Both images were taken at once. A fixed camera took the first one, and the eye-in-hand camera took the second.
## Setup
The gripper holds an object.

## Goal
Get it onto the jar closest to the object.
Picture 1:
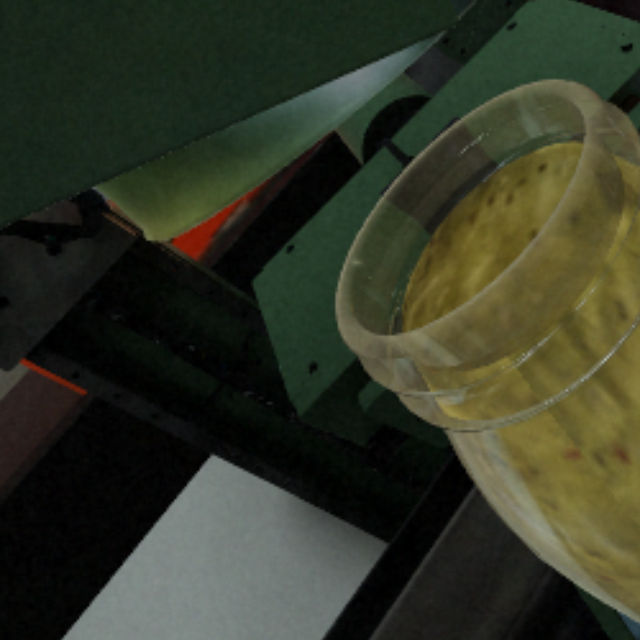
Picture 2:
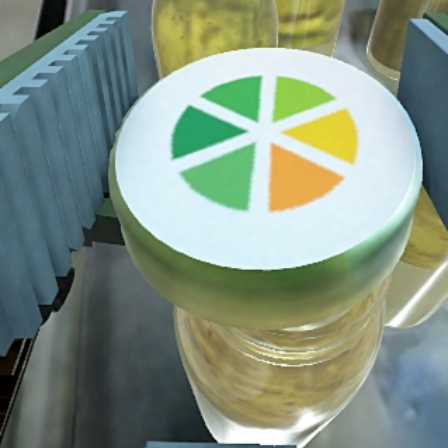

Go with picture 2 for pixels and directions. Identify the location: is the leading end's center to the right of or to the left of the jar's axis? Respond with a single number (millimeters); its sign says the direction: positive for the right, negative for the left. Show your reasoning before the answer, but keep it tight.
Leading end at [266, 179], jar at [294, 223]
Gap along the axis ≈ 19.3 mm
Pushed straight on, it lands at [261, 227]
Its miss has a component of 31.2 px to the left
Scale that way ≈ 4.59 px/mm
Offset = 31.2 / 4.59 = 6.8 mm
So: -6.8
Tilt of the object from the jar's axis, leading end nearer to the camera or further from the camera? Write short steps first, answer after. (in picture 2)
If it were straight, the object would be seen about 32° from end-on
It's seen about 38° from end-on
Its rear end leans 38 - 32 = 6° further from the camera, so its leading end points nearer to the camera
So: Nearer
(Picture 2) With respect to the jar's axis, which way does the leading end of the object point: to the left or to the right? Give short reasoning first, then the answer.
Leading end at [266, 179]
10 mm back along its center line: [265, 142]
If it were straight, that would be at [270, 147]
The difference has a component of 5.6 px to the left
At about 5.9 px/mm, that's 5.6 / 5.9 = 0.9 mm
Its rear end leans asin(0.9 / 10) = 5° that way, so its leading end points to the right
So: Right
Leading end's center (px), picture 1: [329, 91]
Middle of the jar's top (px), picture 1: [454, 198]
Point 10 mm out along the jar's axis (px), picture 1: [400, 147]
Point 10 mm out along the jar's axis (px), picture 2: [299, 200]
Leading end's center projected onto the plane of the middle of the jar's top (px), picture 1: [433, 188]
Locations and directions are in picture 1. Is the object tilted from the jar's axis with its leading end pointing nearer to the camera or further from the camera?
Nearer
